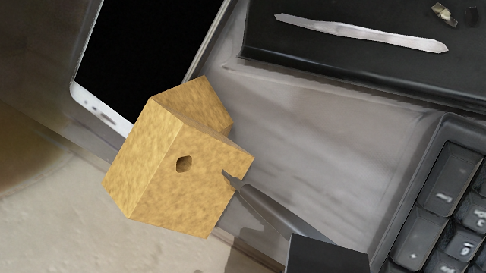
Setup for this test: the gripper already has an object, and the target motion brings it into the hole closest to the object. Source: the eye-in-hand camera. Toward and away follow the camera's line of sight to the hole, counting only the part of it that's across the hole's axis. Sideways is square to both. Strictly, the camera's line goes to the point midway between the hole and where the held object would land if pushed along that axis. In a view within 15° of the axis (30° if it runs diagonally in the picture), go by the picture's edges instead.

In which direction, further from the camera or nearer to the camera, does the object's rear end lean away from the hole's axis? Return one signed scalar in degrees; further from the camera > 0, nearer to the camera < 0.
12
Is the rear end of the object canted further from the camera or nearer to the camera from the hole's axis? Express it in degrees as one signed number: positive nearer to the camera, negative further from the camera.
-12
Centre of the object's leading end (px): (221, 171)
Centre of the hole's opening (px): (184, 164)
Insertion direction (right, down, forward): [-0.57, -0.38, 0.73]
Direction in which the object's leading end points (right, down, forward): [-0.67, -0.47, 0.58]
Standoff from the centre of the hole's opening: 28 mm
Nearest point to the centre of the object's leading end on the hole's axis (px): (214, 191)
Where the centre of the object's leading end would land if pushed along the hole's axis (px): (190, 145)
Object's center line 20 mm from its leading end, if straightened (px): (248, 193)
